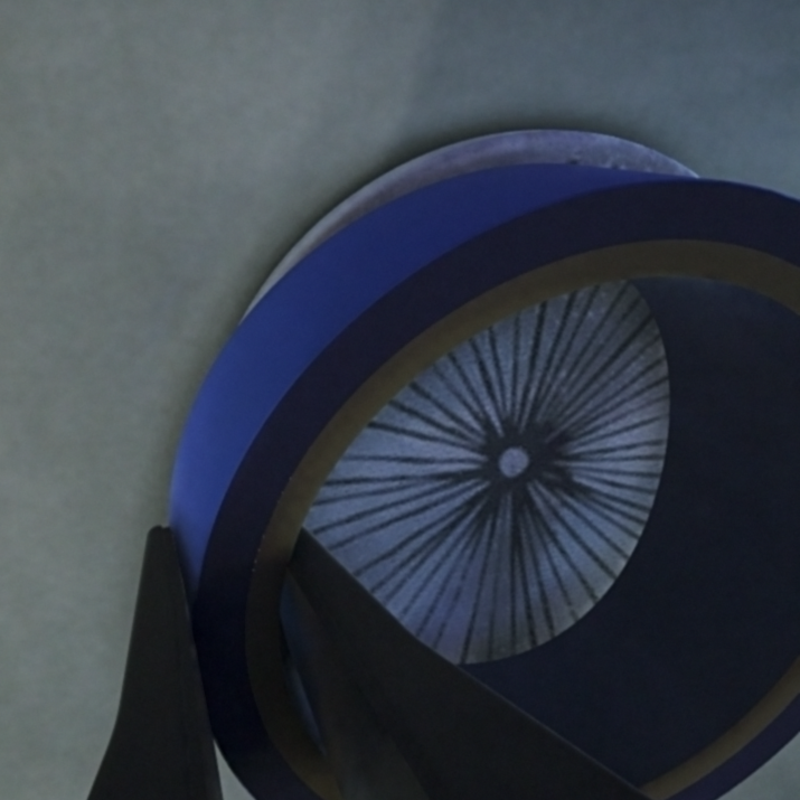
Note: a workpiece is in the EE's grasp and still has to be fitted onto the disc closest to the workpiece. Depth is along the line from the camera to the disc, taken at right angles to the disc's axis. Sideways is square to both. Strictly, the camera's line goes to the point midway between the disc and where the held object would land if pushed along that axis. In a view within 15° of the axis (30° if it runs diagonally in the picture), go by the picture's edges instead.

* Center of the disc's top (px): [517, 463]
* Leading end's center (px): [492, 488]
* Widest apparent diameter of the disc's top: 647 px
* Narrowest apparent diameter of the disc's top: 518 px
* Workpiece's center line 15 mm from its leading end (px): [550, 540]
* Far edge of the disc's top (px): [688, 605]
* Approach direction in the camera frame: [-0.21, -0.31, 0.93]
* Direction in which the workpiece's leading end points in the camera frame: [-0.19, -0.31, 0.93]
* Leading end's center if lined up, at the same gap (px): [546, 485]
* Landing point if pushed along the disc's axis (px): [465, 466]
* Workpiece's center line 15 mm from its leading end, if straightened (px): [551, 540]
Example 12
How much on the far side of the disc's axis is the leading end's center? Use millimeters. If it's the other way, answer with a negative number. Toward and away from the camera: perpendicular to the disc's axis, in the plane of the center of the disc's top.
-7.3
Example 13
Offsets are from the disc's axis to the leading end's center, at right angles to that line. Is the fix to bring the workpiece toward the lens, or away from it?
Away from the lens, 7.3 mm.
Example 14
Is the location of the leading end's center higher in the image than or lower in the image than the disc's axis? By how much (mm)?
5.6 mm lower
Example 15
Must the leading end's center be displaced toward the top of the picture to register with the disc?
Yes
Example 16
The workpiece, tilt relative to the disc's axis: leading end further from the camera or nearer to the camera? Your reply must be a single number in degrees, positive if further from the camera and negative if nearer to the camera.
1
